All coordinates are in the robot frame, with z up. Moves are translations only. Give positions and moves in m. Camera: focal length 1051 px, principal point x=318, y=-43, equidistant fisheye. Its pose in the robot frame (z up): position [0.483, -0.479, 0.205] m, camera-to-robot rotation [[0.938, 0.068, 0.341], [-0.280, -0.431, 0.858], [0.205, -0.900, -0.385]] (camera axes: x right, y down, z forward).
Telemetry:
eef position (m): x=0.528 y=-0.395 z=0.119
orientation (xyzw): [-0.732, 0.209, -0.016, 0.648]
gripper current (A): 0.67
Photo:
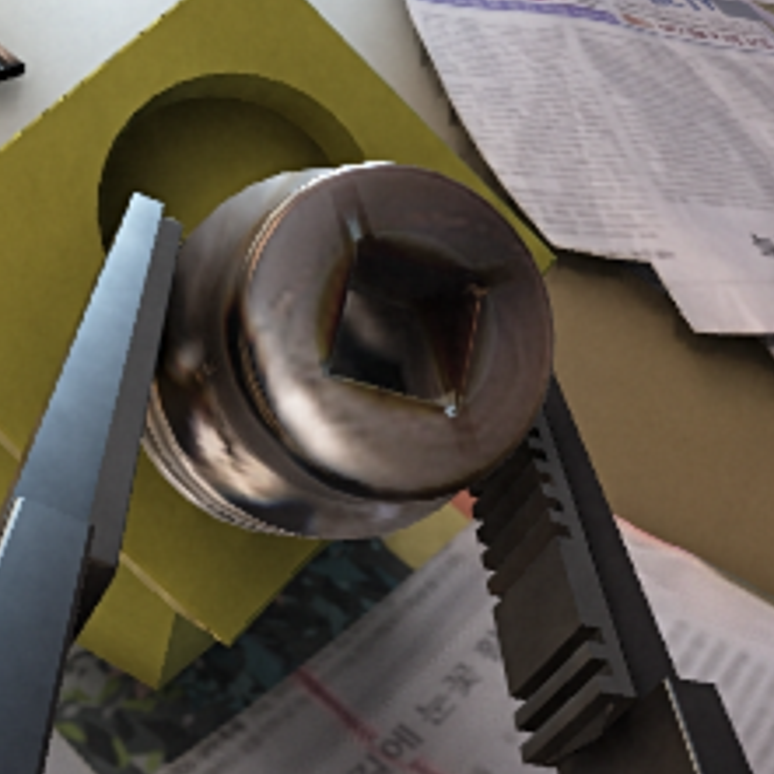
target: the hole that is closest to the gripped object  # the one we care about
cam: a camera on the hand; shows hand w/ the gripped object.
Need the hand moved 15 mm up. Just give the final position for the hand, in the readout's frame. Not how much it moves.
x=0.528 y=-0.395 z=0.134
